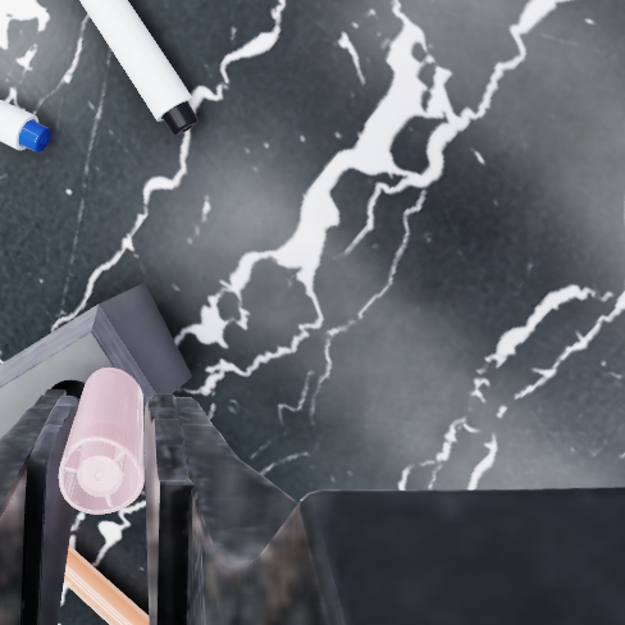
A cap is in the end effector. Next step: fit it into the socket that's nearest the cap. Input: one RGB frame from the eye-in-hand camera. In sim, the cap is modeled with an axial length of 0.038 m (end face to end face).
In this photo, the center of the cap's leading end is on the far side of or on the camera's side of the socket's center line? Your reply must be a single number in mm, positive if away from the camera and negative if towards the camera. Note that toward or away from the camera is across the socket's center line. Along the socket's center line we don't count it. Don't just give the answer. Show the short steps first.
Leading end at (111, 397), socket at (74, 413)
Gap along the axis ≈ 2.5 mm
Pushed straight in, it lands at (112, 393)
Its miss has a component of 27.1 px towards the camera
Scale that way ≈ 4.85 px/mm
Offset = 27.1 / 4.85 = 5.6 mm
Answer: -5.6
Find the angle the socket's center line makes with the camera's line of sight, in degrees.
20°
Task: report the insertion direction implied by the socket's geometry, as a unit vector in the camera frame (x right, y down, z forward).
[-0.02, -0.26, 0.97]
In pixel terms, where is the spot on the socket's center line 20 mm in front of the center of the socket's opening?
(65, 451)
